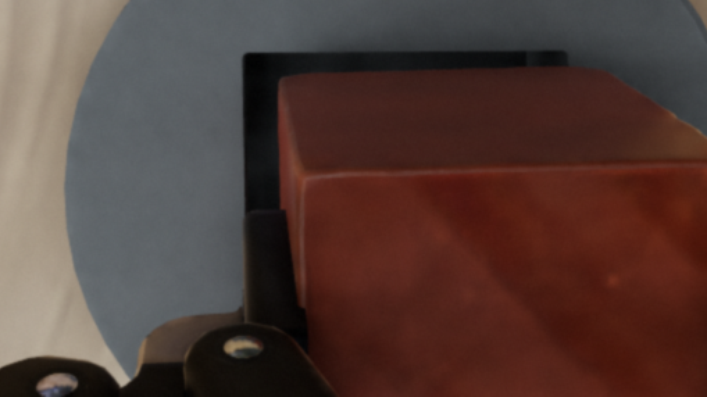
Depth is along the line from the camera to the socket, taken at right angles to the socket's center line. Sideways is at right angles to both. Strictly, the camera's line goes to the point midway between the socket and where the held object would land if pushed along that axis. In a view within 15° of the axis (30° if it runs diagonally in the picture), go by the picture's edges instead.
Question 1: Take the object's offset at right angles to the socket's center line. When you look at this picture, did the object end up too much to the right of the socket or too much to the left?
right

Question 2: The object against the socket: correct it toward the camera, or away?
toward the camera

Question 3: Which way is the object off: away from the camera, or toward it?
away

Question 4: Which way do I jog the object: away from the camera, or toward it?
toward
